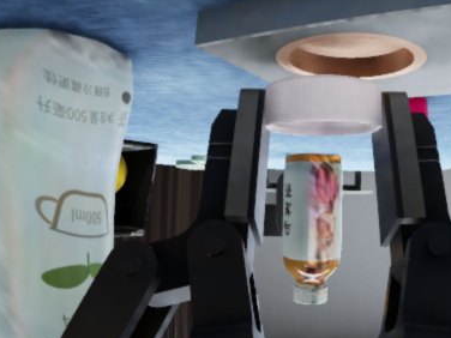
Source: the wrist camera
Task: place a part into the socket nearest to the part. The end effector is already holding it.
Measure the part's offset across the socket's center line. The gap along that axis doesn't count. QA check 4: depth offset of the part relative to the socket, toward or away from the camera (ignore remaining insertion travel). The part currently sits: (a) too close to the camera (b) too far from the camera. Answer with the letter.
a
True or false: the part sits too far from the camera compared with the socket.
False
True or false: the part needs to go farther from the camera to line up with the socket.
True
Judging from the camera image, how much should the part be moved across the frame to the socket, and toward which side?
7.9 mm toward the right
